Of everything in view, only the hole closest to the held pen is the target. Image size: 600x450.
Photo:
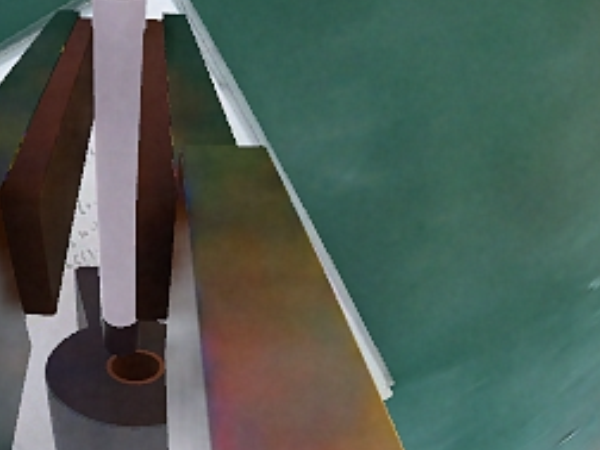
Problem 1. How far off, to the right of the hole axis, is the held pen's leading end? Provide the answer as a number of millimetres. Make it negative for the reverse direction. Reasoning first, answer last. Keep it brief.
Leading end at [121, 345], hole at [135, 366]
Gap along the axis ≈ 7.0 mm
Pushed straight in, it lands at [122, 367]
Its miss has a component of 13.4 px left
Scale that way ≈ 4.27 px/mm
Offset = 13.4 / 4.27 = 3.1 mm
So: -3.1
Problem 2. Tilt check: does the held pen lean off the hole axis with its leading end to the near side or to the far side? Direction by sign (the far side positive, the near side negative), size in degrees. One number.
16
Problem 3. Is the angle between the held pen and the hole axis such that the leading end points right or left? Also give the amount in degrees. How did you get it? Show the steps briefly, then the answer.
Leading end at [121, 345]
50 mm back along its center line: [118, 166]
If it were straight, that would be at [119, 138]
The difference has a component of 0.3 px right
At about 5.42 px/mm, that's 0.3 / 5.42 = 0.1 mm
Its rear end leans asin(0.1 / 50) = 0° that way
So: 0 degrees
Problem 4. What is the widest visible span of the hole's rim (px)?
49
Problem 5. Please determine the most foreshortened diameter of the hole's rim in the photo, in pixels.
29
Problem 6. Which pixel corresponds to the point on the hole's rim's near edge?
[136, 381]
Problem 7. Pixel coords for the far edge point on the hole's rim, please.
[135, 352]
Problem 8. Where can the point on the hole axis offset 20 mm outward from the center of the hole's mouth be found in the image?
[134, 298]
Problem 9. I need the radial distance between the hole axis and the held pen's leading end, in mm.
3.2
